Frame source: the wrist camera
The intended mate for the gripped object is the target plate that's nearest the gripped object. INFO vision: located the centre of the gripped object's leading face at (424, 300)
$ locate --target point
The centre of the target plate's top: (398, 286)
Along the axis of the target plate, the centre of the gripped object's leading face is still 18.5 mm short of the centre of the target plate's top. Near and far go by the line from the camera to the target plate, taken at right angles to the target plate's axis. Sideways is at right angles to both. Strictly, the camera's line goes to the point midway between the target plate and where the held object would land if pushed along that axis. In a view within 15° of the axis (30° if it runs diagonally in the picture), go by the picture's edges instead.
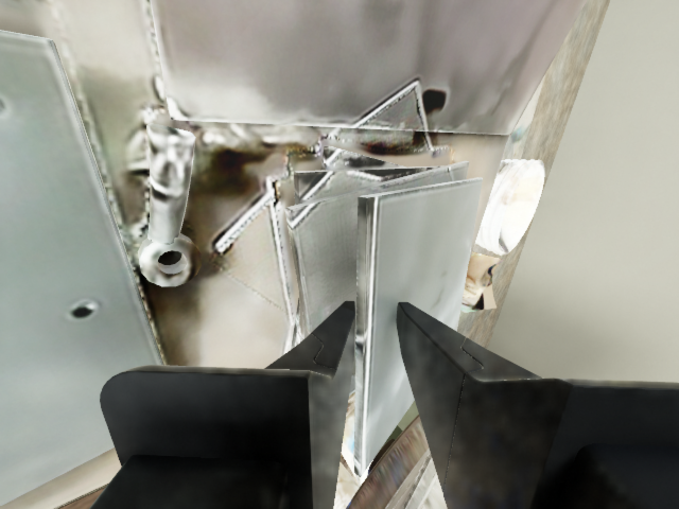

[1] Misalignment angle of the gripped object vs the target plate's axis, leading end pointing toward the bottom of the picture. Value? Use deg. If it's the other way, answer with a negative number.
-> +10
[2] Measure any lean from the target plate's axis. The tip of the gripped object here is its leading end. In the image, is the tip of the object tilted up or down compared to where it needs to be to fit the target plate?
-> down
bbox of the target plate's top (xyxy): [287, 160, 471, 417]
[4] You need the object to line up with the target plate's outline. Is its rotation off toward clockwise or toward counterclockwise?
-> It's off toward clockwise.
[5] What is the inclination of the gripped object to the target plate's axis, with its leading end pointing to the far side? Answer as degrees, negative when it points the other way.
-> -7
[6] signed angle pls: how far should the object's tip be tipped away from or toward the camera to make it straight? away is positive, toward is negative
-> +7°
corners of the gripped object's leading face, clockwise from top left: (356, 196), (476, 177), (450, 339), (353, 472)
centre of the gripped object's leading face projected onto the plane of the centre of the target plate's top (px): (398, 286)
